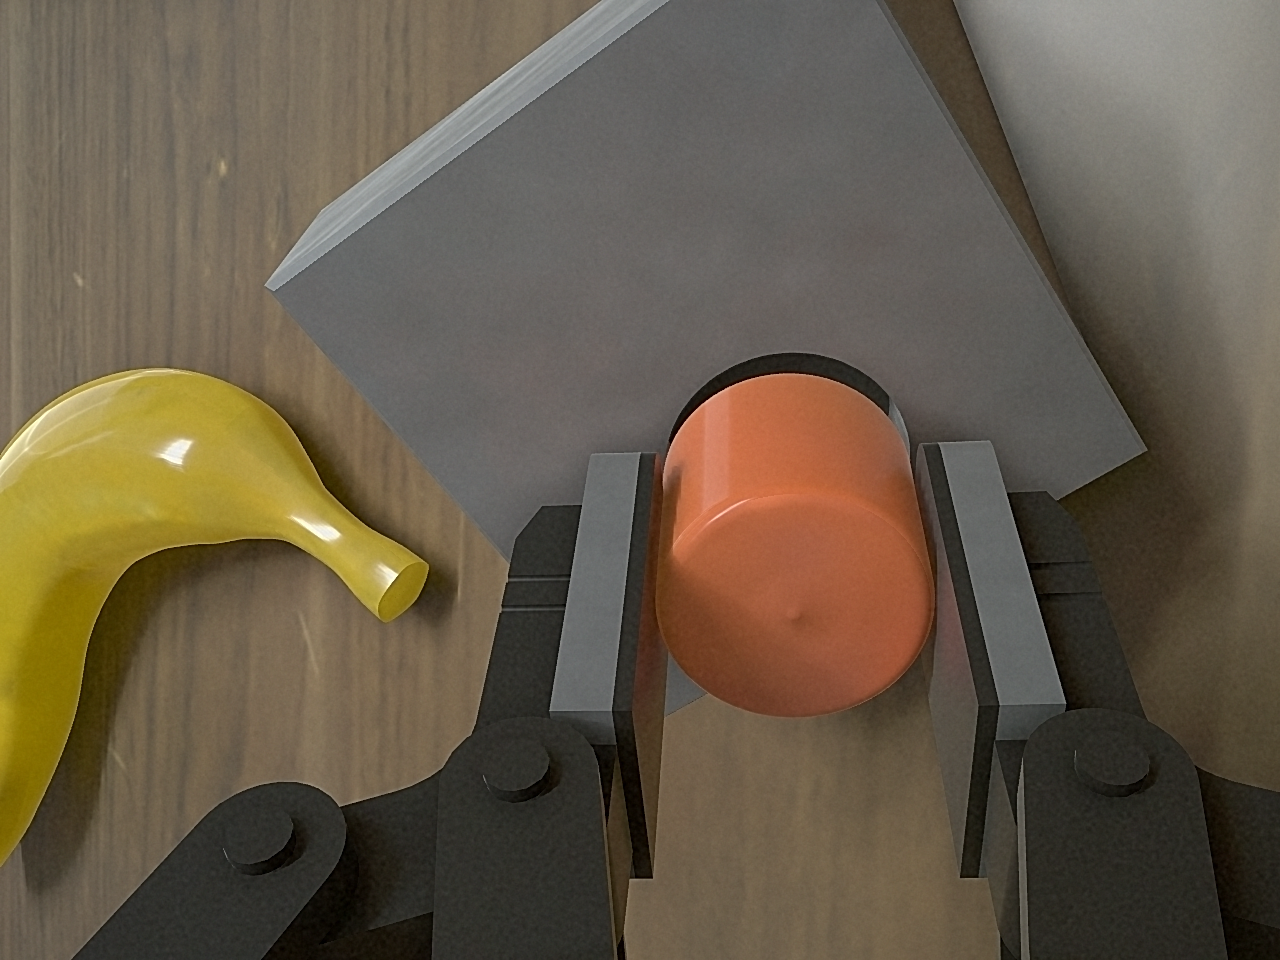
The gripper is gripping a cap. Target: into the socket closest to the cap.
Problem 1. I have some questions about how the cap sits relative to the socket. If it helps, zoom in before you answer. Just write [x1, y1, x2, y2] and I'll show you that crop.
[580, 210, 1010, 640]
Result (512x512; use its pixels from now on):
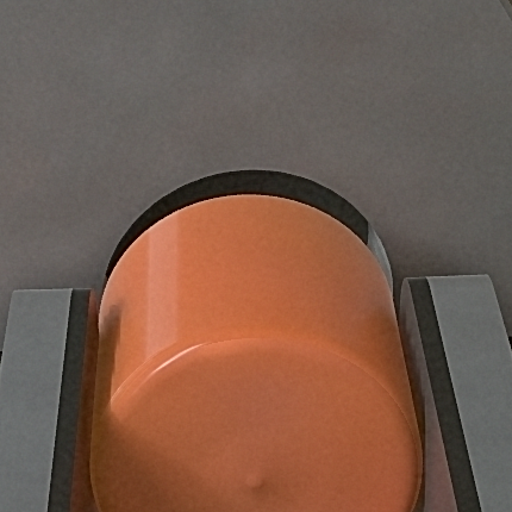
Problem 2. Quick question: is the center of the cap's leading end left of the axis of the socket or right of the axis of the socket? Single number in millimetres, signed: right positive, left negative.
-0.5
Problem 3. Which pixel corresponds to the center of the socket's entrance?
[246, 304]
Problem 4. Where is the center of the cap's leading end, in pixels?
[245, 328]
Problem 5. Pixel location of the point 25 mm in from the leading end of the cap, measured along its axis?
[255, 481]
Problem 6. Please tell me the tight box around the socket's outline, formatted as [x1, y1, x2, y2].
[102, 170, 392, 427]
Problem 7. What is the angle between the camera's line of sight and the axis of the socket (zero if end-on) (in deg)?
28°
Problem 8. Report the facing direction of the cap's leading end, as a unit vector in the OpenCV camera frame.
[0.07, -0.48, 0.88]
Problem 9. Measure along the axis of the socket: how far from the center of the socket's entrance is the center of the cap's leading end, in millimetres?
7.9 mm
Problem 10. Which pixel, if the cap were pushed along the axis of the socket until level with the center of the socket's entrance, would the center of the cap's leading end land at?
[238, 289]
